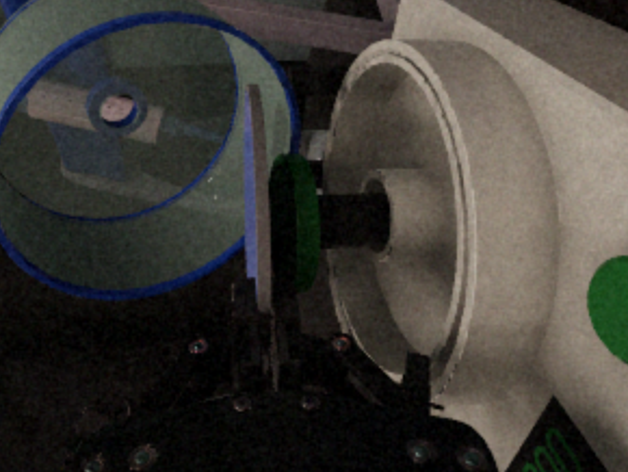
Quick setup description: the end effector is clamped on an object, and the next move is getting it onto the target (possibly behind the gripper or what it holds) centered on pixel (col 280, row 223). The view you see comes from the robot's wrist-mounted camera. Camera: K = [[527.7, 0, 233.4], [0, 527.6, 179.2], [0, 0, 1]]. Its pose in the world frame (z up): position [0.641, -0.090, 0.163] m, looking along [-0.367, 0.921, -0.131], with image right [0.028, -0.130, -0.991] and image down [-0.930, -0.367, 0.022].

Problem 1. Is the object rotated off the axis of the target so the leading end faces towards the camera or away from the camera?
towards
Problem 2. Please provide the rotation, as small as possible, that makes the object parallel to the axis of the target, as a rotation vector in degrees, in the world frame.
[6, 3, 0]
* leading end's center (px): (259, 225)
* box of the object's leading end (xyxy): [251, 84, 271, 372]
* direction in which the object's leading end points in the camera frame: [1.00, -0.03, 0.01]
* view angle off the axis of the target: 78°
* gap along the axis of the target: 7.8 mm
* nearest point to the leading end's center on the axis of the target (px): (260, 223)
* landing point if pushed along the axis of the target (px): (278, 224)
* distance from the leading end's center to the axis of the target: 3.3 mm
